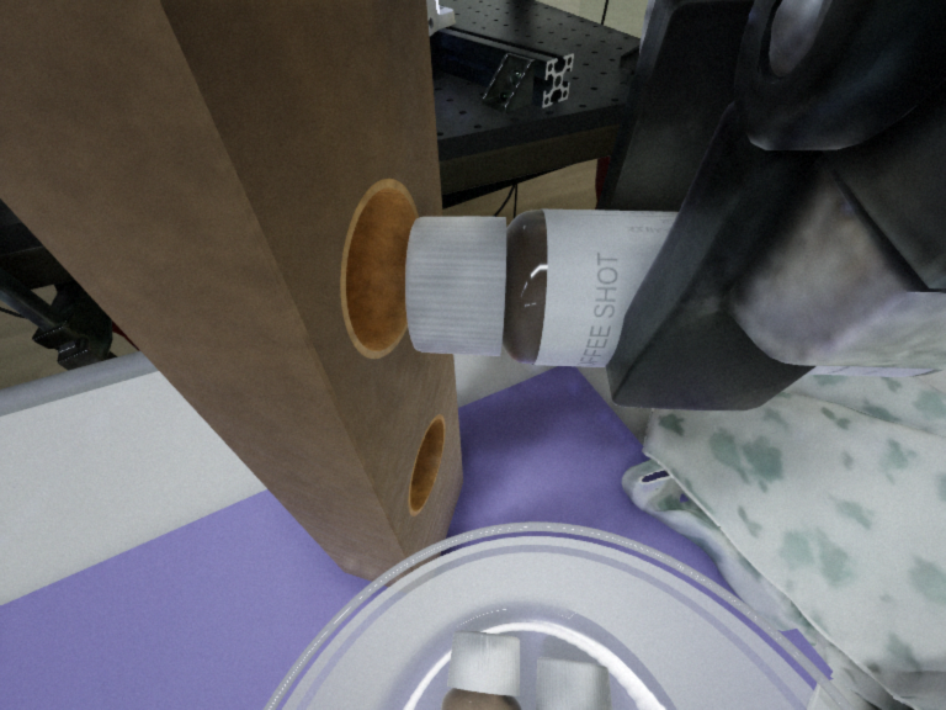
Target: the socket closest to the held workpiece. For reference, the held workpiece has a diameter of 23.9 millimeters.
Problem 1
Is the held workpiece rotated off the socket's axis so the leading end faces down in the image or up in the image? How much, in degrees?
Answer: 7° down

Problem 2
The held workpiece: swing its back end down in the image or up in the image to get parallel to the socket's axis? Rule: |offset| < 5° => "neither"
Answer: Down

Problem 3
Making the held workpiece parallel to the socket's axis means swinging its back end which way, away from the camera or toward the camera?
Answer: Toward

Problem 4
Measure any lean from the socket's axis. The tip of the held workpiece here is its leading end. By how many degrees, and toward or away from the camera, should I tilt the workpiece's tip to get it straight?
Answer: 11 degrees, away from the camera.

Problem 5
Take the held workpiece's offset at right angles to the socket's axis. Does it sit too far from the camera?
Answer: Yes.

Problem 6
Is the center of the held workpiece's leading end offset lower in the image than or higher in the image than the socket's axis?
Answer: Lower

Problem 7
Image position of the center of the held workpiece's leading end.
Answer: (417, 286)

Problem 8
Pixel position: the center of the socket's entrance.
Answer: (389, 273)

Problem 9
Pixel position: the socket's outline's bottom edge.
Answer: (380, 351)

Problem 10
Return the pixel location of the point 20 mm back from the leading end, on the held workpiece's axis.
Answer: (543, 289)

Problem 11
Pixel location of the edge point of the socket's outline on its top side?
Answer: (399, 190)

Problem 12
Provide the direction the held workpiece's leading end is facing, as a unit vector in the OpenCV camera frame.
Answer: [-1.00, -0.03, 0.03]

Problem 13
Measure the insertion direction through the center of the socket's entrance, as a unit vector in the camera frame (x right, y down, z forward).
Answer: [-0.96, -0.19, 0.20]

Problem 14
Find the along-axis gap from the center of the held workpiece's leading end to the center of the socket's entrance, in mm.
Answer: 4.1

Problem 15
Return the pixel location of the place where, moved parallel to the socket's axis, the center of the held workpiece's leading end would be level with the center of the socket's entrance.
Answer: (393, 282)

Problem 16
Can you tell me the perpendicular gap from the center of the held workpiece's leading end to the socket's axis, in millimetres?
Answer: 2.3
